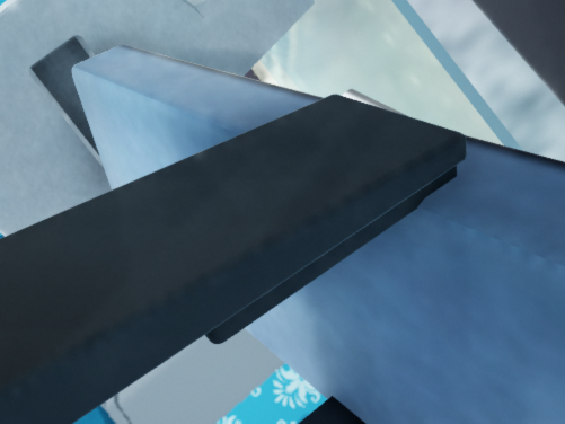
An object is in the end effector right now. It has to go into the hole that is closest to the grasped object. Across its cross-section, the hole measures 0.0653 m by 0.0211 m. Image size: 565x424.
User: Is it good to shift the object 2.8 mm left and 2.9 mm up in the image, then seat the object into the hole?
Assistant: No. Swing the object's back end 15 degrees left, pivoting on its leading end. Twist it 16 degrees counterclockwise, as seen from its back end. Then make that move, and push it straight in.
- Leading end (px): [121, 138]
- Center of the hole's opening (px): [109, 126]
